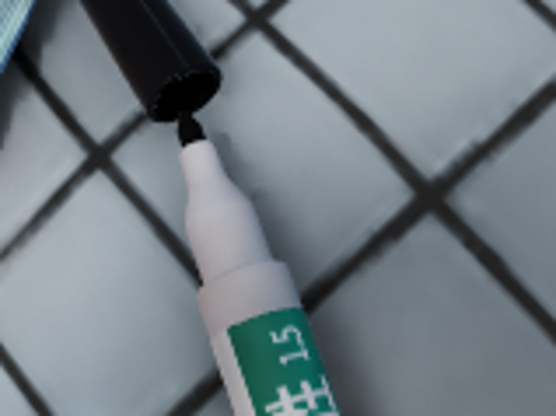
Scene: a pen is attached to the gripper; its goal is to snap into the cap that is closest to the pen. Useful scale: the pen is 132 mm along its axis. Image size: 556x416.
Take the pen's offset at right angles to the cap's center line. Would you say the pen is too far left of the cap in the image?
Yes
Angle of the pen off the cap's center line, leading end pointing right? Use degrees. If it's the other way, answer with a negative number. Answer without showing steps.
12
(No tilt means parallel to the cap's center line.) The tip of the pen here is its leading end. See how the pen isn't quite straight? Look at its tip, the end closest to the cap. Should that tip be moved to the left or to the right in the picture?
Left
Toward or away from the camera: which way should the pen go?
Away from the camera
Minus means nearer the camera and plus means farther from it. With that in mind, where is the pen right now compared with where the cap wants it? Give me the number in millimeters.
-2 mm
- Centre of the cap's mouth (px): [185, 96]
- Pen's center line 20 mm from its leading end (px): [219, 217]
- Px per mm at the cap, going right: 5.8
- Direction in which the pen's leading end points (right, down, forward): [-0.33, -0.93, 0.16]
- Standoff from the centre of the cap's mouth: 4 mm
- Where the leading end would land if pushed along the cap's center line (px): [172, 97]
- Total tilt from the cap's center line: 12°
